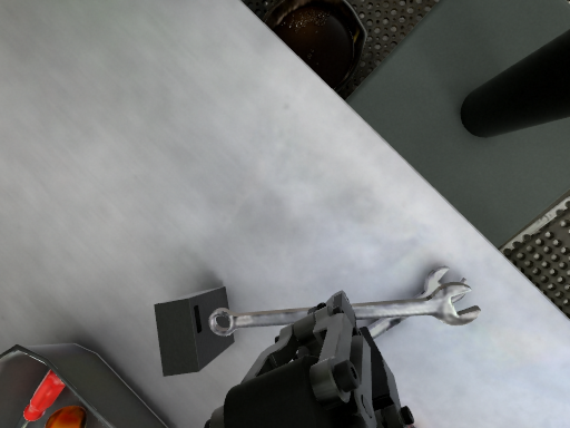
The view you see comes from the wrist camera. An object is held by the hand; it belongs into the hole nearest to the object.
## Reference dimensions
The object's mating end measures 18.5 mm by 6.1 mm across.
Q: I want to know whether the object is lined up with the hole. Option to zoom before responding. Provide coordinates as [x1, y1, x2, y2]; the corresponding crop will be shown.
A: [130, 258, 300, 428]
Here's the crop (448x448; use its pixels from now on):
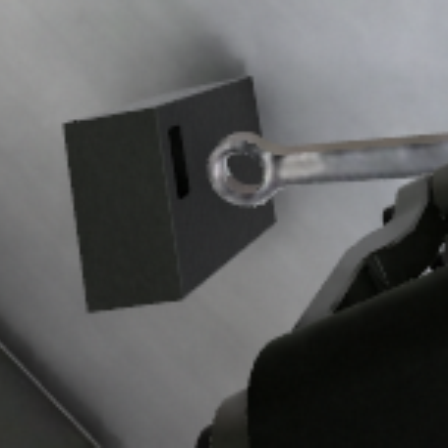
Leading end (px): (211, 171)
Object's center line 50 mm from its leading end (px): (398, 157)
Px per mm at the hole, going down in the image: 3.8
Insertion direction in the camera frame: [-0.96, 0.22, 0.19]
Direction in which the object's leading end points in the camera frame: [-0.97, 0.14, 0.21]
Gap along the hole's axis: 15 mm
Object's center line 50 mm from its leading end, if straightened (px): (396, 140)
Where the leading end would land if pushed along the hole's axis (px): (161, 180)
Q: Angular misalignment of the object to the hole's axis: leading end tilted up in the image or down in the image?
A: Up
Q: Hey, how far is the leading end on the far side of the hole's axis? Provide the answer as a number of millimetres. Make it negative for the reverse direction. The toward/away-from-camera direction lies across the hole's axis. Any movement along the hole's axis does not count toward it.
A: -10
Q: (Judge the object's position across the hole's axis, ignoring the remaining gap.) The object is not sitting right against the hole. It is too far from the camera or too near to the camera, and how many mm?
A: Too near to the camera, by 10 mm.
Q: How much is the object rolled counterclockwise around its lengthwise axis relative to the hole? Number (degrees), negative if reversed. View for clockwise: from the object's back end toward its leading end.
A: 17.8
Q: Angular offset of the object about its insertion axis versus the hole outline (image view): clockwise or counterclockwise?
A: counterclockwise
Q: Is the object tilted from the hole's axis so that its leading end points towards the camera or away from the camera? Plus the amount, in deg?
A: 0.0 degrees
